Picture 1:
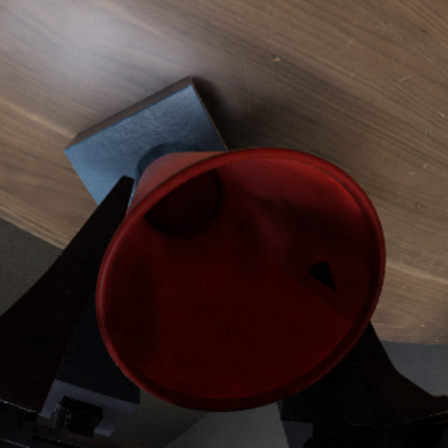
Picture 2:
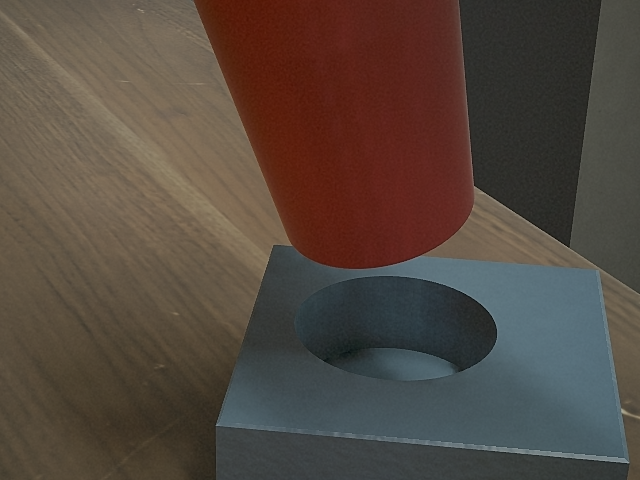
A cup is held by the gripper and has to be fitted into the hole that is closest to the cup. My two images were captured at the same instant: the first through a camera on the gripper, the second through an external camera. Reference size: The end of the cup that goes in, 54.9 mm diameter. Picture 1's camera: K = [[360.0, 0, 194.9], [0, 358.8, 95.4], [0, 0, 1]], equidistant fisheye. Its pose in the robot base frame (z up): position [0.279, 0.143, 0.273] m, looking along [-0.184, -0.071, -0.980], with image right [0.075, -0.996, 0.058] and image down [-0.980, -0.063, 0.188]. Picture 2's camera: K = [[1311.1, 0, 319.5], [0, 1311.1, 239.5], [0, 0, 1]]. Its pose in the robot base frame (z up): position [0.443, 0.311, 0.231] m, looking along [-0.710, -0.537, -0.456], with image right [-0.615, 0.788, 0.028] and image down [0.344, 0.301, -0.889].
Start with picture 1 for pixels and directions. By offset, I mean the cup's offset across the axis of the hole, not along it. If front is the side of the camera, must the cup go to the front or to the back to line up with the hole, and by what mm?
To the back, 7.6 mm.

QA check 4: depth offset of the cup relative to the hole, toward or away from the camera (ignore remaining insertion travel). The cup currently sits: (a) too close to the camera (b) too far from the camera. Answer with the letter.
a

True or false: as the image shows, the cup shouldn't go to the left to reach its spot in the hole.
False

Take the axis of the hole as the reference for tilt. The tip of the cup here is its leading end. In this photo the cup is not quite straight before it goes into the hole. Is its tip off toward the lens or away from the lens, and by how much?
Away from the lens, 15°

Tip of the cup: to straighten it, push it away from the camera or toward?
Toward

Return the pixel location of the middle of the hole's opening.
(175,179)

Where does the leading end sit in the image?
(180,194)

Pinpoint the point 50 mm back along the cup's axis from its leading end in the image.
(194,215)

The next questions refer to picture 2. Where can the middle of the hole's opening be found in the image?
(395,324)

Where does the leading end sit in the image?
(379,210)

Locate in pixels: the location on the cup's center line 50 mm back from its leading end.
(340,45)

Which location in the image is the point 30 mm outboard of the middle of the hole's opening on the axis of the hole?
(401,229)

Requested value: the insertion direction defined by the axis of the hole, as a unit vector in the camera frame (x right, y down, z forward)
[-0.03, 0.89, 0.46]

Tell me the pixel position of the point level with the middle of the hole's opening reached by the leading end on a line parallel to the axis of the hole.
(372,332)

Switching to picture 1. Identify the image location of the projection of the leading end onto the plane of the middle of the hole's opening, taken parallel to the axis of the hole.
(179,169)

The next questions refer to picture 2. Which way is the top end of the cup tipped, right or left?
It's tipped left.

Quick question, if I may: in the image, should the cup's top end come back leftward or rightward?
It should come back 13° rightward.
